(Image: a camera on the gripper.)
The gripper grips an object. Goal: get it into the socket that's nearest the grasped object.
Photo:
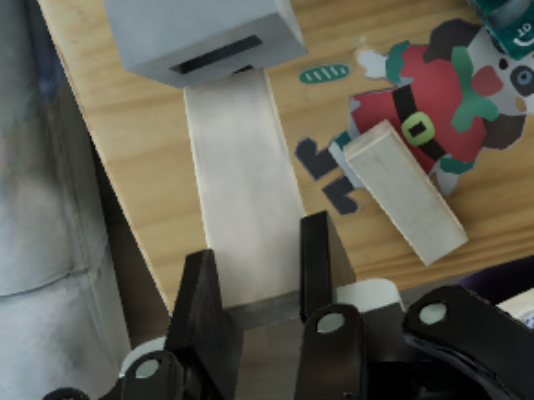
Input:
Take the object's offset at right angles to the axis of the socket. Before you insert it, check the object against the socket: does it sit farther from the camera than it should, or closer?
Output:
Farther
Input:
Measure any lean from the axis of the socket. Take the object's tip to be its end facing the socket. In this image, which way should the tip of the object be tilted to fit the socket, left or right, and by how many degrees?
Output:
Left, 5.1 degrees
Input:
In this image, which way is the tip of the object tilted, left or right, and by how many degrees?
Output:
Right, 5.1 degrees
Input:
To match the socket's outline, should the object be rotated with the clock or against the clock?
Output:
against
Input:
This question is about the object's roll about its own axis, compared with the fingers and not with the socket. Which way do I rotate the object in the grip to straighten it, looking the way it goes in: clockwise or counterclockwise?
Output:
counterclockwise
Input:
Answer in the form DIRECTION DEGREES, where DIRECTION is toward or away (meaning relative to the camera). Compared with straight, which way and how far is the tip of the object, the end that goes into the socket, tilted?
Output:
away 36.6
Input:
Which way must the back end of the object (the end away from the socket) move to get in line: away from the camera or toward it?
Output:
Away from the camera
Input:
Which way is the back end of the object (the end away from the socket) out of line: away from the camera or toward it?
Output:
Toward it
